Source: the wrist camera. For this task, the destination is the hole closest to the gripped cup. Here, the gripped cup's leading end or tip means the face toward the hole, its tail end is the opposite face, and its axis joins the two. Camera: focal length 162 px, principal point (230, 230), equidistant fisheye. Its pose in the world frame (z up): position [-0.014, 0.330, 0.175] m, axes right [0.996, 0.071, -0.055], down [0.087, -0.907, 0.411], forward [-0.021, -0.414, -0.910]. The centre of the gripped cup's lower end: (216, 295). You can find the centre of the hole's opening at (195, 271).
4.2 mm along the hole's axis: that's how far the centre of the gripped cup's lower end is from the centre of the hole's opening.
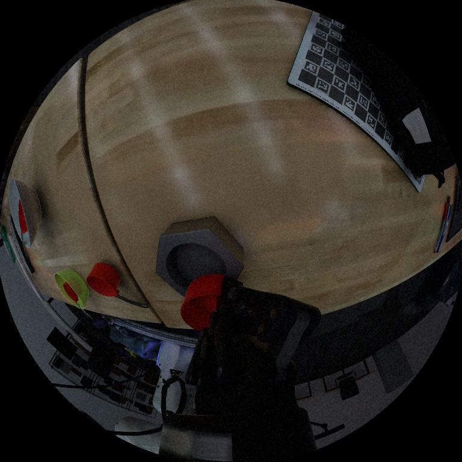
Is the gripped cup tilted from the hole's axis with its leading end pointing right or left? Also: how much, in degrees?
Left, 4°
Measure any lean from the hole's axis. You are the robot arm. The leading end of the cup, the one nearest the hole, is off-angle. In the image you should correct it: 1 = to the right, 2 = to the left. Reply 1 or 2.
1
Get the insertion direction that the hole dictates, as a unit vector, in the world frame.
[0.00, 0.00, -1.00]
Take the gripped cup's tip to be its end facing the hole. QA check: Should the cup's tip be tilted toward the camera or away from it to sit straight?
The tip should be tilted 2° toward the camera.
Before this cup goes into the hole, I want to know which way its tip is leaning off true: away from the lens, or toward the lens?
Away from the lens
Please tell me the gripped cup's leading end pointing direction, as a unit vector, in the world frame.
[-0.08, -0.03, -1.00]
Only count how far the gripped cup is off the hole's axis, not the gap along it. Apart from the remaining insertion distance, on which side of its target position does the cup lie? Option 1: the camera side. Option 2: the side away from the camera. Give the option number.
2
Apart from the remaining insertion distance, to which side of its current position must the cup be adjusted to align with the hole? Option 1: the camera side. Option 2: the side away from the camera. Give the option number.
1
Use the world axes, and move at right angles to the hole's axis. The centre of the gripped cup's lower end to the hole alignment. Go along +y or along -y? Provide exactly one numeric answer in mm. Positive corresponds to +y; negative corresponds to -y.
31
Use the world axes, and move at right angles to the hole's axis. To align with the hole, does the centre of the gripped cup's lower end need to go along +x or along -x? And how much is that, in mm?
-x, 25 mm
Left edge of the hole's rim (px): (165, 261)
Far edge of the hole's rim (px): (191, 291)
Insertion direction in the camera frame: [0.06, -0.41, 0.91]
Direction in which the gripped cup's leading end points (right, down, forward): [-0.02, -0.39, 0.92]
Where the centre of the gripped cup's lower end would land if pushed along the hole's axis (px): (216, 292)
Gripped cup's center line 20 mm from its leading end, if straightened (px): (213, 307)
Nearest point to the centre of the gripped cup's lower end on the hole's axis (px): (194, 273)
